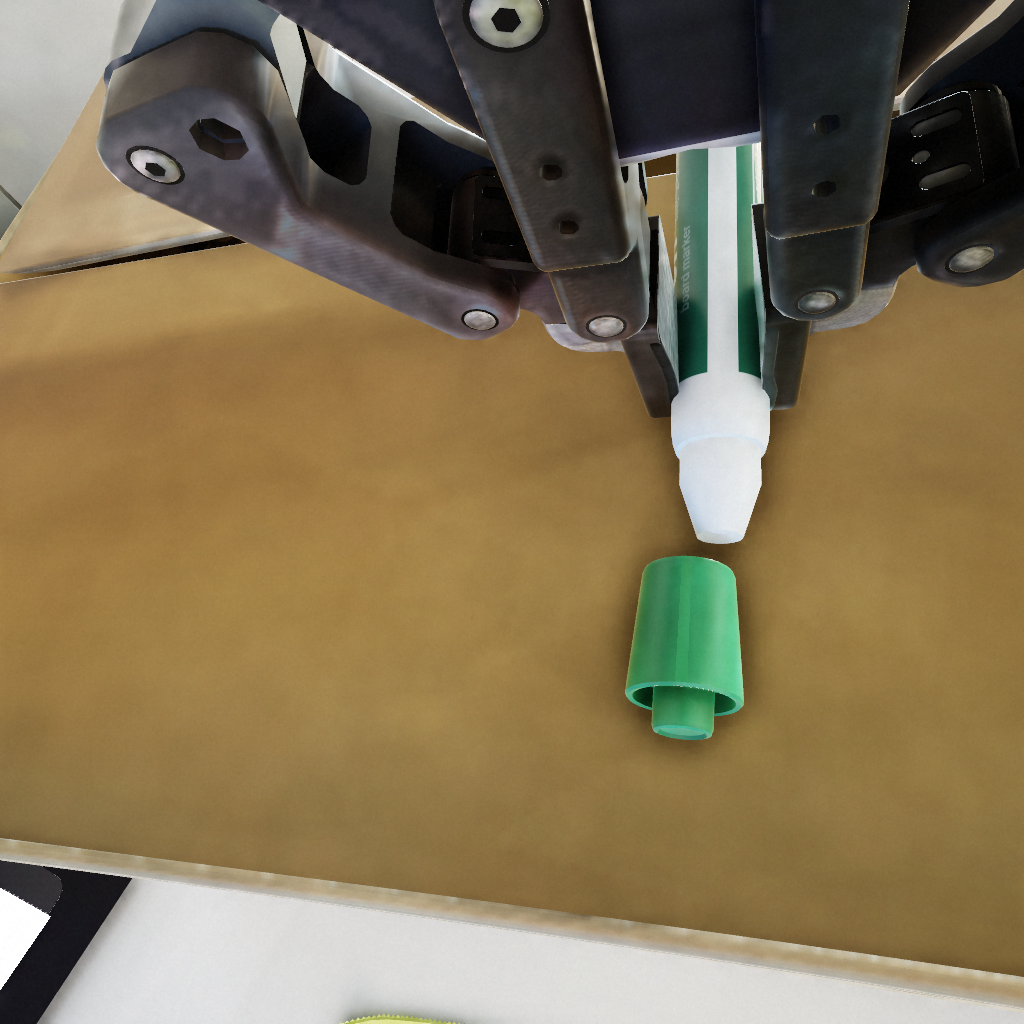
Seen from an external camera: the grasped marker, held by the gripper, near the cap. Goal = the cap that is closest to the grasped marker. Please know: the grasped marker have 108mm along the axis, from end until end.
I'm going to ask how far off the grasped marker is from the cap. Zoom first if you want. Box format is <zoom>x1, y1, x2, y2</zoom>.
<zoom>550, 280, 910, 640</zoom>
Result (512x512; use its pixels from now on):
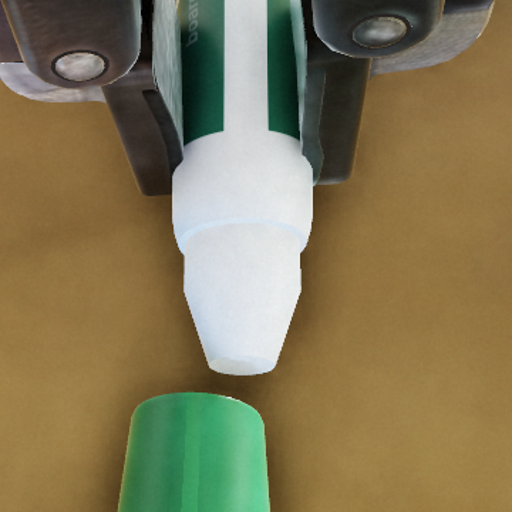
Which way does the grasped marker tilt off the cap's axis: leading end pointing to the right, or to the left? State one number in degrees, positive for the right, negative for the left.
1.4
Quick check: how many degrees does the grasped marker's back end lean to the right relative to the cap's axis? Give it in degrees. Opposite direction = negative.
-1.4
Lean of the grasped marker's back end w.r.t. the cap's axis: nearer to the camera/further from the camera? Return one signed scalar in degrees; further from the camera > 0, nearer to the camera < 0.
-9.0
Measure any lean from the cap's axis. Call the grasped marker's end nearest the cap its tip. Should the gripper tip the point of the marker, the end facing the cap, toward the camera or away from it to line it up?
Toward the camera
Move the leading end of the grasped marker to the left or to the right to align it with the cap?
left
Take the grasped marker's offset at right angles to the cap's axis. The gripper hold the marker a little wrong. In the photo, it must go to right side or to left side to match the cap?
Left side
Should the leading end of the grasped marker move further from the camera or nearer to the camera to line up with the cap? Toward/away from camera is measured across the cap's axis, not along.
further
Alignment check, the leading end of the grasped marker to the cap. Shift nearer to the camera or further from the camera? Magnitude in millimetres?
3.0 mm further
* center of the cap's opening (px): [196, 419]
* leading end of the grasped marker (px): [241, 365]
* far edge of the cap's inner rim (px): [197, 441]
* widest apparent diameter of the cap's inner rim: 119 px
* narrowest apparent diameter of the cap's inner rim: 47 px
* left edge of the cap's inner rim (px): [137, 416]
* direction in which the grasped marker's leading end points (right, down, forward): [-0.09, 0.94, -0.32]
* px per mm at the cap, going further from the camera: 3.2
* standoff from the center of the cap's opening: 6.3 mm
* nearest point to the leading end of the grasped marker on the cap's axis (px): [198, 374]
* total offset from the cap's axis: 6.0 mm
